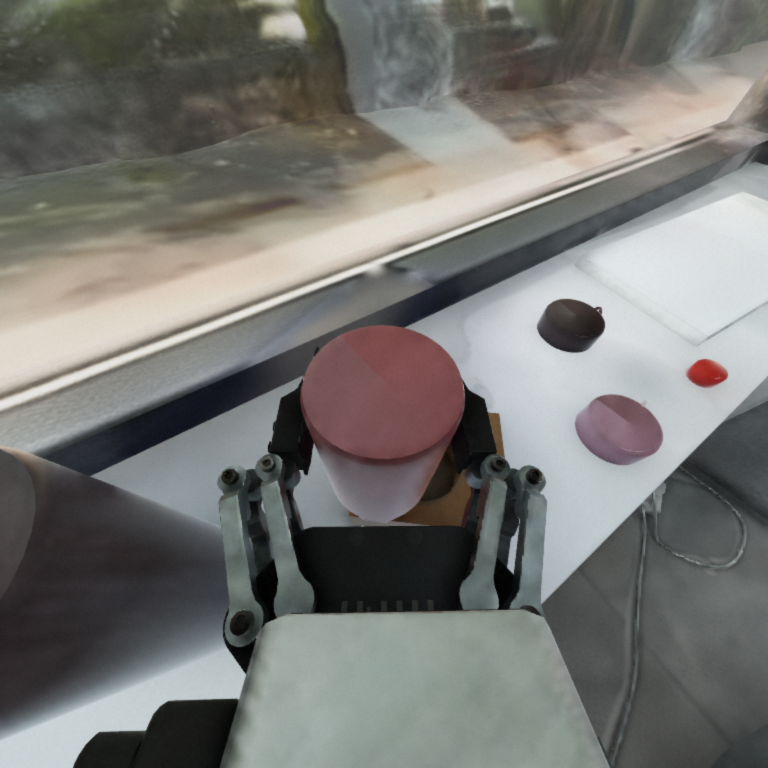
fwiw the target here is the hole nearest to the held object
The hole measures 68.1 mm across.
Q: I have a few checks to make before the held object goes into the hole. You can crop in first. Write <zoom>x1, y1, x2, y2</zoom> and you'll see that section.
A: <zoom>180, 300, 510, 630</zoom>
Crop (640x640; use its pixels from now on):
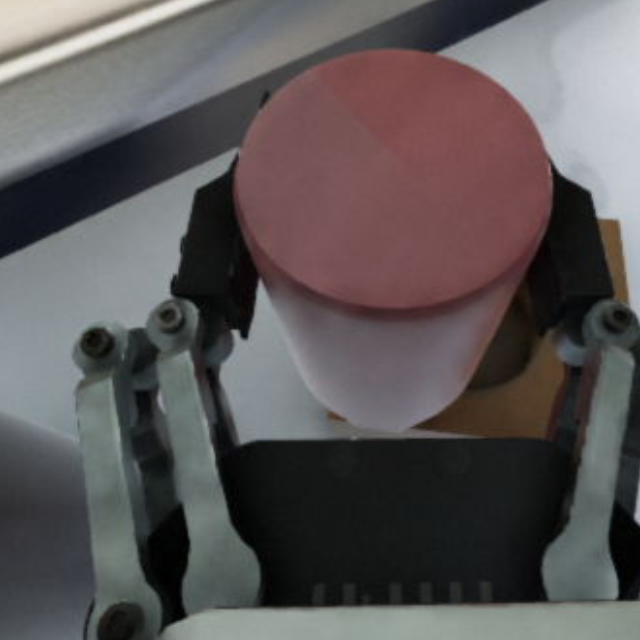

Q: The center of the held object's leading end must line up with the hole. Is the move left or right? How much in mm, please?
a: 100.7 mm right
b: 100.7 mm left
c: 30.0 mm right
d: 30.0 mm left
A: c

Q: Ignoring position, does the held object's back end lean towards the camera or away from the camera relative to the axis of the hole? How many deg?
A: 0 degrees

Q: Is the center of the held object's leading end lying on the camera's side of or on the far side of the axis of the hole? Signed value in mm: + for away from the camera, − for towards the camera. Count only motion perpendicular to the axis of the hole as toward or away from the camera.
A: -28.5

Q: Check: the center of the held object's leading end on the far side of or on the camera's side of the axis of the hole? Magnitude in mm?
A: camera's side, 28.5 mm
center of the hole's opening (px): [468, 308]
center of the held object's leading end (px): [386, 349]
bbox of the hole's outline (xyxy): [390, 238, 546, 389]
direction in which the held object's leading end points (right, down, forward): [-0.02, 0.57, 0.82]
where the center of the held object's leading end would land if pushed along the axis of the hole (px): [386, 359]
